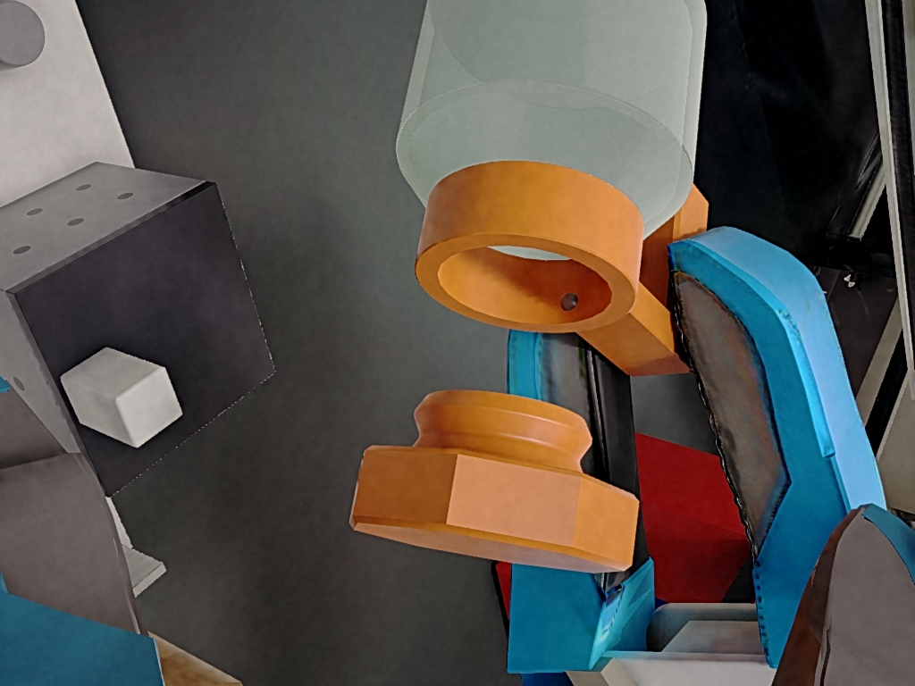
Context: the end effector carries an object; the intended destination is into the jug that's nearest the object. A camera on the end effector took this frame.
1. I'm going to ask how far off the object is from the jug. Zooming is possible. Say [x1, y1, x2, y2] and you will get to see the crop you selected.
[230, 196, 720, 686]
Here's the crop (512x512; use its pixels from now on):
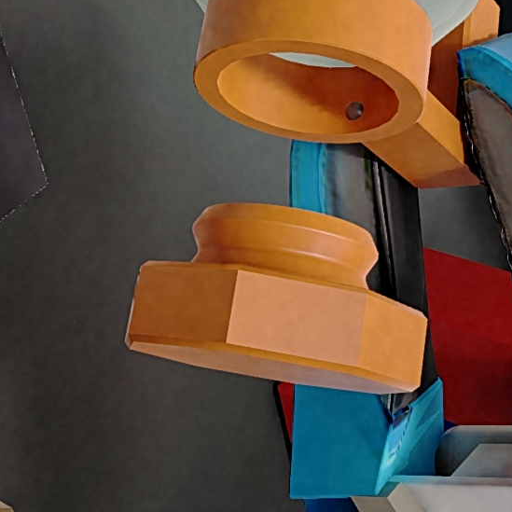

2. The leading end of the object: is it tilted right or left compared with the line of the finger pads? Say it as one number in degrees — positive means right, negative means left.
2

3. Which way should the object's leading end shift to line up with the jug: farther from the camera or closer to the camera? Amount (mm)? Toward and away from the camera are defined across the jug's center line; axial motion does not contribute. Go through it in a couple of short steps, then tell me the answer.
Leading end at (287,226), jug at (307,96)
Gap along the axis ≈ 24.3 mm
Pushed straight in, it lands at (307,91)
Its miss has a component of 5.1 px closer to the camera
Scale that way ≈ 2.5 px/mm
Offset = 5.1 / 2.5 = 2.0 mm
Final answer: 2.0 mm farther

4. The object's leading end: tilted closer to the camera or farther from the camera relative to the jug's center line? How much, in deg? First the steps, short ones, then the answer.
Leading end at (287,226)
20 mm back along its center line: (267,350)
If it were straight, that would be at (268,348)
The difference has a component of 2.5 px farther from the camera
At about 1.23 px/mm, that's 2.5 / 1.23 = 2.0 mm
Its rear end leans asin(2.0 / 20) = 6° that way, so its leading end points closer to the camera
Final answer: 6° closer

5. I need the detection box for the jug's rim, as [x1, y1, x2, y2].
[217, 52, 398, 134]

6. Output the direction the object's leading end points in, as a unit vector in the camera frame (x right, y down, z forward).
[0.17, -0.95, 0.27]

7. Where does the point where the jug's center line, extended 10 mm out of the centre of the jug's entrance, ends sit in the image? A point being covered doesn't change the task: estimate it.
(299,149)
